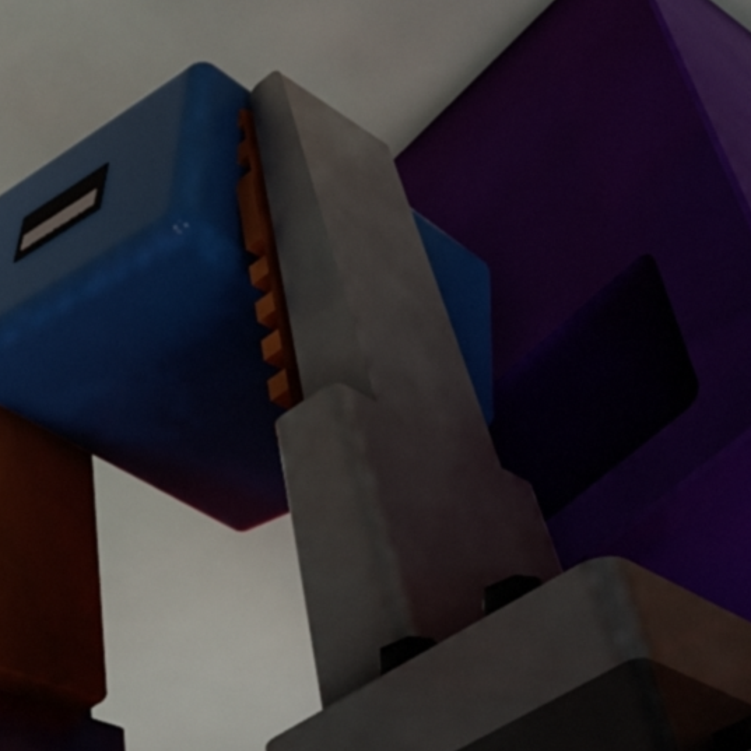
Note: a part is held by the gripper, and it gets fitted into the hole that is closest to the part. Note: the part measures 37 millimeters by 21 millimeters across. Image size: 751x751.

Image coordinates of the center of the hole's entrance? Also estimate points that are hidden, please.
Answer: [541, 428]

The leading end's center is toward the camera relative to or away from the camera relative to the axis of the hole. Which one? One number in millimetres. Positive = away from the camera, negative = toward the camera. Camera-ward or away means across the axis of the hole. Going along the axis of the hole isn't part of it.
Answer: 11

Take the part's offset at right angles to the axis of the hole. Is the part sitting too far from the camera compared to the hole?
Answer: Yes

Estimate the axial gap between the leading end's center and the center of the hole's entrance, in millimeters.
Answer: 12

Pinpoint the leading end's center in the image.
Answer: [372, 408]

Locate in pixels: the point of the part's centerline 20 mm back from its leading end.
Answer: [241, 326]

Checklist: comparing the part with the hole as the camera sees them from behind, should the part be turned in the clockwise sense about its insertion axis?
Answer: No

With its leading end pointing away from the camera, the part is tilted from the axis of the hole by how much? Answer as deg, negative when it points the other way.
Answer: 8.5

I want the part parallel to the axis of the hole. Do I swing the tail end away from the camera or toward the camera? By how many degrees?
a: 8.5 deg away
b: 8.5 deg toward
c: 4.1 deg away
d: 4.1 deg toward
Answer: a

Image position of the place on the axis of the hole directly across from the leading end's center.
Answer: [454, 375]

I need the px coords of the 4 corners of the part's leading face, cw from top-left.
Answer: [265, 388], [498, 273], [502, 433], [252, 538]

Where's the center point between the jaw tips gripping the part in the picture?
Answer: [154, 252]

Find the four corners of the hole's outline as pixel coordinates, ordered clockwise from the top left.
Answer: [410, 455], [650, 246], [703, 396], [430, 613]

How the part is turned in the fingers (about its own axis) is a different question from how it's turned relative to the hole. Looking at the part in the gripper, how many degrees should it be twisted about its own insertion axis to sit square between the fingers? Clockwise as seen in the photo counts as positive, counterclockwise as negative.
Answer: -10.8°

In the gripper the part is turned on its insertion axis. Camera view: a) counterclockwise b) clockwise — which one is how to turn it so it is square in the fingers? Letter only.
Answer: a

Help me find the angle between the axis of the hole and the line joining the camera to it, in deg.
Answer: 55.3

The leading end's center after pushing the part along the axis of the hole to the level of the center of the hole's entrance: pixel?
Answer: [457, 458]

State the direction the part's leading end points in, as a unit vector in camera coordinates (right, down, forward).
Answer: [0.71, 0.51, 0.49]

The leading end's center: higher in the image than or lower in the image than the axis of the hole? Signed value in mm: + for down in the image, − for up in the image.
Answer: 7

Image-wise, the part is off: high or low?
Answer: Low

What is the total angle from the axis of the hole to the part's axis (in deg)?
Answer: 8.6
